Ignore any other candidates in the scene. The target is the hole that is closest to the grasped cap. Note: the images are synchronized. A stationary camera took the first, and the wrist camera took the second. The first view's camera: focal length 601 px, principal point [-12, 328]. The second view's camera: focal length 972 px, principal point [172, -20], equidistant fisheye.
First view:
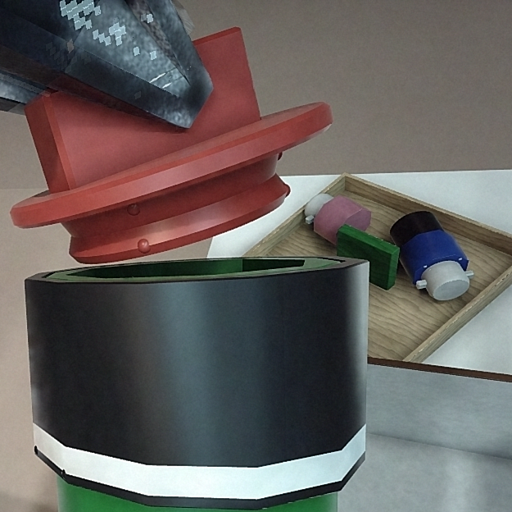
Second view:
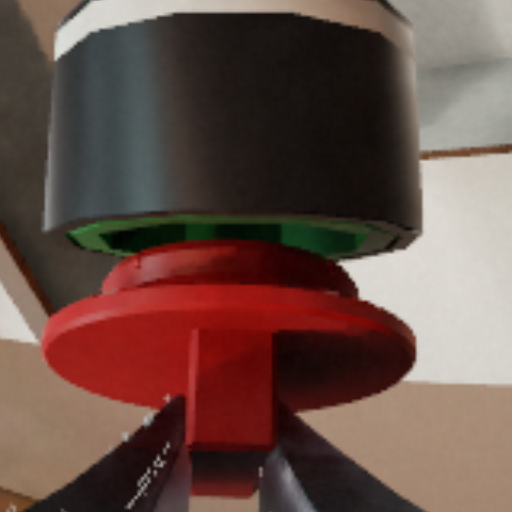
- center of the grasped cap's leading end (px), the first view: [173, 228]
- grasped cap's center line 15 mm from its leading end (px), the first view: [153, 152]
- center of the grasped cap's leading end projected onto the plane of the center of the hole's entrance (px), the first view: [174, 268]
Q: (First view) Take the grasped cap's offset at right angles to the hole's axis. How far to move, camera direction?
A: 1.3 mm away from the camera.
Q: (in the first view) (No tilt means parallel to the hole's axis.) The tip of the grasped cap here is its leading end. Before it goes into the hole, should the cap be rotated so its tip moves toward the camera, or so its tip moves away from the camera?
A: It should be rotated so its tip moves toward the camera.
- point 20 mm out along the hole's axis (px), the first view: [180, 162]
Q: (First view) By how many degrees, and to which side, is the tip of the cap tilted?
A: 13° to the right
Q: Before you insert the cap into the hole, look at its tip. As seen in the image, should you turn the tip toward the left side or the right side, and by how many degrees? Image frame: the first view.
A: The left side, 13 degrees
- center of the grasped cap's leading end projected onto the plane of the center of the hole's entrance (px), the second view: [231, 243]
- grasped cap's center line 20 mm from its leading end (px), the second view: [227, 408]
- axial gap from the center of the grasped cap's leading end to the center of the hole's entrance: 7.6 mm
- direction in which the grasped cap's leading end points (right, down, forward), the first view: [0.33, 0.92, 0.22]
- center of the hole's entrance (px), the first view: [182, 267]
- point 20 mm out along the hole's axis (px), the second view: [230, 365]
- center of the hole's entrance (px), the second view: [232, 244]
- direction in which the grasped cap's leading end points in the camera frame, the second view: [0.05, -0.77, 0.64]
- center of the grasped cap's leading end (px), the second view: [230, 289]
